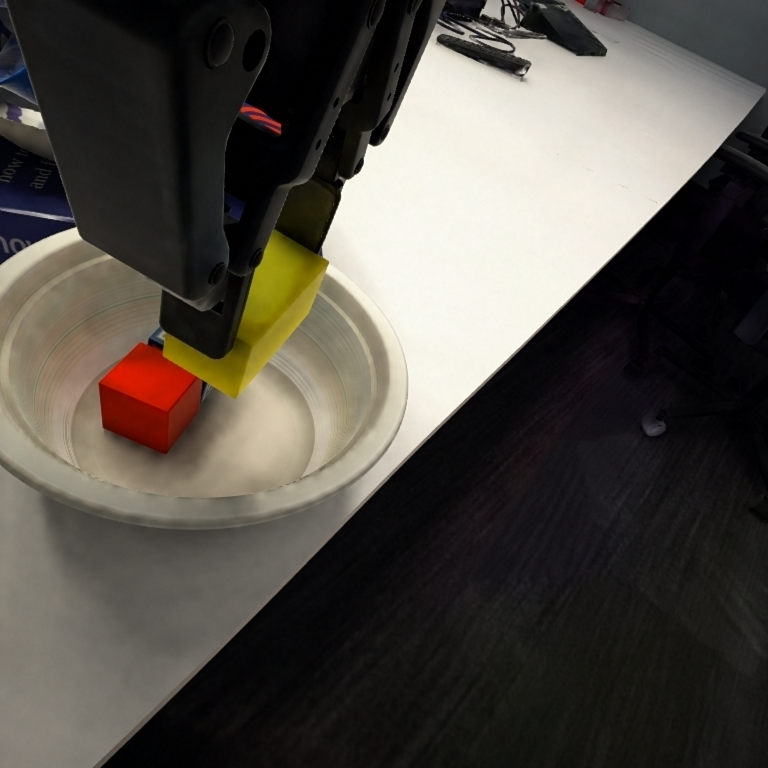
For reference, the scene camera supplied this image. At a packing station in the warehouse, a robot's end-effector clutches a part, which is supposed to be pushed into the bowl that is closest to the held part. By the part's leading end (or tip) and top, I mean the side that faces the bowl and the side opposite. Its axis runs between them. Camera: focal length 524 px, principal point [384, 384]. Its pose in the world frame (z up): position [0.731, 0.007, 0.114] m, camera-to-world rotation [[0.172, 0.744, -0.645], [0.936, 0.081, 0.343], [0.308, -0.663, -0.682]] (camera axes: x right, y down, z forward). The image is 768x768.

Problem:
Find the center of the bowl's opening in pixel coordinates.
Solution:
[212, 334]

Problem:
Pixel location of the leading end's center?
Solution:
[242, 332]

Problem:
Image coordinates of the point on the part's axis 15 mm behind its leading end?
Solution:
[250, 305]

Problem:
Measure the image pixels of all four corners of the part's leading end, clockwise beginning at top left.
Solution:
[161, 356], [248, 276], [309, 313], [235, 400]

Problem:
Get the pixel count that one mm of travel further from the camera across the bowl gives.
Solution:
1.8

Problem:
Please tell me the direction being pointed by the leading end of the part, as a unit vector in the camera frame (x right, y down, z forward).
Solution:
[-0.38, 0.57, 0.73]

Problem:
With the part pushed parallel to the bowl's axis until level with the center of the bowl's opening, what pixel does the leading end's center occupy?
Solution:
[240, 343]

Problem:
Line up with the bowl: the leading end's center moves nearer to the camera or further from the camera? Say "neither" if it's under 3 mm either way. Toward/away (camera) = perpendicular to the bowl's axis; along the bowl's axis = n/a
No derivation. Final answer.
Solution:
neither

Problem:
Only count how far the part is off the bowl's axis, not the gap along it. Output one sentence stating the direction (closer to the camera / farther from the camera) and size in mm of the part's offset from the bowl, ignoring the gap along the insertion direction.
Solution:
The part is 2.2 mm closer to the camera.

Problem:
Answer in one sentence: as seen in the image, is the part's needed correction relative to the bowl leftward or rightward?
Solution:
Its needed correction is leftward.

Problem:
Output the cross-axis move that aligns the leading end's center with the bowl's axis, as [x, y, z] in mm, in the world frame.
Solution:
[-3.0, -10.4, 0.0]

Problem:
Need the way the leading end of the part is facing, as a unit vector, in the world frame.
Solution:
[-0.11, -0.06, -0.99]

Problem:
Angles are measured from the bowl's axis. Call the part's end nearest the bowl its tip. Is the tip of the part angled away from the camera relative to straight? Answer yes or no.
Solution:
yes

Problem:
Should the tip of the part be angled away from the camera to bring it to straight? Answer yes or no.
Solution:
no

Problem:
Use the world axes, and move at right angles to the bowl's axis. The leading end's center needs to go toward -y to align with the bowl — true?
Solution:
yes

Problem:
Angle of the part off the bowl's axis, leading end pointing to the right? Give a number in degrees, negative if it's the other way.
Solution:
-4

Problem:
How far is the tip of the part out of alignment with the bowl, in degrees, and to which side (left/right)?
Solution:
4 degrees, left
